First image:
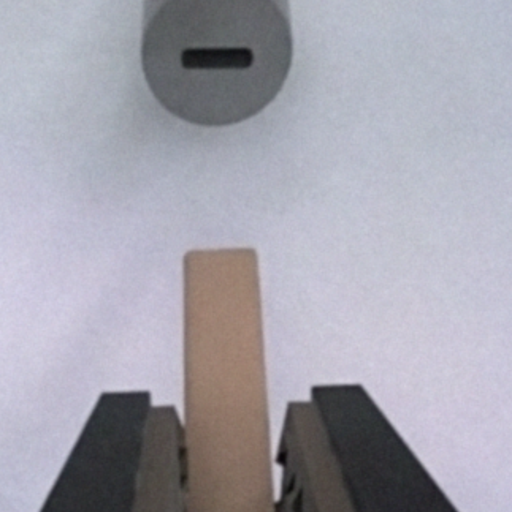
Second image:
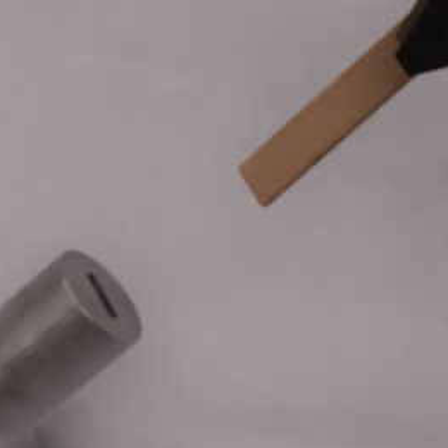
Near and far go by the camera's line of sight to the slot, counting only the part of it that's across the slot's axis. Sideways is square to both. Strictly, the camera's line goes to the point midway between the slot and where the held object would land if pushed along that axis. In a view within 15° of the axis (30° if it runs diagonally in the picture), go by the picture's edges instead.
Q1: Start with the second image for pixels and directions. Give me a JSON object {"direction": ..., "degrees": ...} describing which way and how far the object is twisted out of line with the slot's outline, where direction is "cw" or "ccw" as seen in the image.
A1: {"direction": "ccw", "degrees": 2}
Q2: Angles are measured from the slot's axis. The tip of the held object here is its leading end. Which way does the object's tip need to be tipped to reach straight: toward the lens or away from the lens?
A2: Toward the lens, by 3°.
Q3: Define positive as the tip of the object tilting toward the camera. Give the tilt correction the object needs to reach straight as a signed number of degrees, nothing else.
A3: 3
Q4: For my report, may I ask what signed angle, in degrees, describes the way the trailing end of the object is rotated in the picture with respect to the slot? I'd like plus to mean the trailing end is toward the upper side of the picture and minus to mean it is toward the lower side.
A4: +2°
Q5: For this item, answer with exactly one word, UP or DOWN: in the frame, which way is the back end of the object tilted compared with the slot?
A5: UP
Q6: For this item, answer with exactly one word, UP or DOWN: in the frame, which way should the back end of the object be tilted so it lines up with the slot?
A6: DOWN
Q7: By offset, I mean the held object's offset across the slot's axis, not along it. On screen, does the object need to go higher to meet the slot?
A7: Yes
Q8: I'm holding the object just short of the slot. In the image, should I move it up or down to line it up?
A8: up
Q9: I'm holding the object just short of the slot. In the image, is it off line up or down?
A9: down
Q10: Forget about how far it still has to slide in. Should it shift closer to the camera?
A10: Yes
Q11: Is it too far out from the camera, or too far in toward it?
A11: Too far out from the camera, 4.4 mm.
